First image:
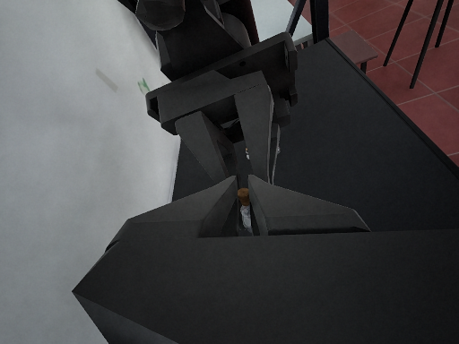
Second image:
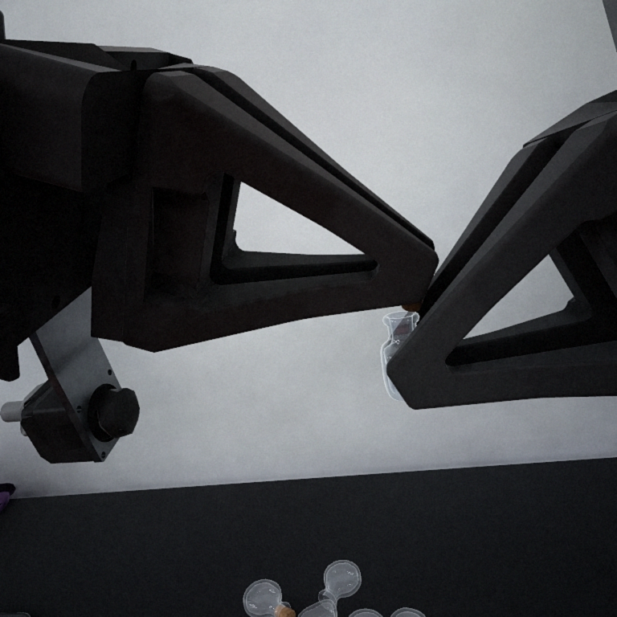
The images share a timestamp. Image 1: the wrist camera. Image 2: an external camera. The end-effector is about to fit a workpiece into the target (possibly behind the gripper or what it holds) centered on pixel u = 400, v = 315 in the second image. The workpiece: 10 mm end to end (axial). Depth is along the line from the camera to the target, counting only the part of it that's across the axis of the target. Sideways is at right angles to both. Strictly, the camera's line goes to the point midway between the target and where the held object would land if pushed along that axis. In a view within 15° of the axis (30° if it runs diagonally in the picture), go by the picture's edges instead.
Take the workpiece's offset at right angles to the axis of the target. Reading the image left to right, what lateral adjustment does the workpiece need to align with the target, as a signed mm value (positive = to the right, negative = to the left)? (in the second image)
-3.0 mm
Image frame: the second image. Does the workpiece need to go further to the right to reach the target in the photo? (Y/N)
N
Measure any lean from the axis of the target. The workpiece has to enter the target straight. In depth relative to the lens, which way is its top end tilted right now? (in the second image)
Toward the lens
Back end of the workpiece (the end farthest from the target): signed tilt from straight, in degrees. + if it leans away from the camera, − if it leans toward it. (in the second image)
-5°
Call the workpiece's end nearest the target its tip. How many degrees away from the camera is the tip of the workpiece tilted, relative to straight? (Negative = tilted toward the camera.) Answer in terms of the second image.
5°
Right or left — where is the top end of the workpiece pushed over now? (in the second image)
It is pushed over to the right.
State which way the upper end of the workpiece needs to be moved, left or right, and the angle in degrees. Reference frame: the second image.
Left, 13 degrees
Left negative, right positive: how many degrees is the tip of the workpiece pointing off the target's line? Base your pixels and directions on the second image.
-13°
